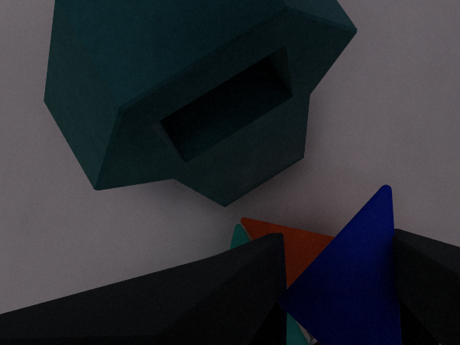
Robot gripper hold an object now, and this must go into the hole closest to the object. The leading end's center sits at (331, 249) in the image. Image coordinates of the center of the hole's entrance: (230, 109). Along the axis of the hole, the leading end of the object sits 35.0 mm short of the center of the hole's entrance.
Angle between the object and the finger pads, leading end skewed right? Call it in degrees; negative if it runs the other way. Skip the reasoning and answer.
-45

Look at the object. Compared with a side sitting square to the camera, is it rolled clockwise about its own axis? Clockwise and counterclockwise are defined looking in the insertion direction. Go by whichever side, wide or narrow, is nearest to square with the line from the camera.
Yes

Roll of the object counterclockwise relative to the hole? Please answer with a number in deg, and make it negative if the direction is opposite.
0

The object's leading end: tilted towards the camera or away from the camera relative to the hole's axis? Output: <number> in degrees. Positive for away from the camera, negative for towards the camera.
1

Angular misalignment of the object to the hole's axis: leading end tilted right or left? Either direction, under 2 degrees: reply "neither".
Left

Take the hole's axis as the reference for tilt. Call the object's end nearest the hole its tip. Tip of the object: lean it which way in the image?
Right

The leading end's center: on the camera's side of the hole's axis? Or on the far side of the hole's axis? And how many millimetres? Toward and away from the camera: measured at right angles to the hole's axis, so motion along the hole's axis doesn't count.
Camera's side, 2.0 mm

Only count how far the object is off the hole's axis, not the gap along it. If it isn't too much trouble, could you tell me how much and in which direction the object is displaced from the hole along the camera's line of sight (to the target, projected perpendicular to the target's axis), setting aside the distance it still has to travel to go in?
2.0 mm toward the camera

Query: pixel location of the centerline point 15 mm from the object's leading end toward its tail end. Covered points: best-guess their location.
(391, 304)

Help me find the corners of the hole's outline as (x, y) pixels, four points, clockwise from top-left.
(150, 126), (286, 44), (293, 96), (185, 163)

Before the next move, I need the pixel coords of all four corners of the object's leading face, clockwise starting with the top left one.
(385, 181), (374, 209), (287, 304), (275, 301)

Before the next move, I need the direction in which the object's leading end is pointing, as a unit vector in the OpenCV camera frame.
[-0.73, -0.66, 0.19]

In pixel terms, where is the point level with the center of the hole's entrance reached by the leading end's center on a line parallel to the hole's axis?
(236, 101)

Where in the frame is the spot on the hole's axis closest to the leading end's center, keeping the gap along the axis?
(323, 255)

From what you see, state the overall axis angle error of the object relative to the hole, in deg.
15 degrees

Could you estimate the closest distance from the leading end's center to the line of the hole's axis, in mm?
2.8 mm
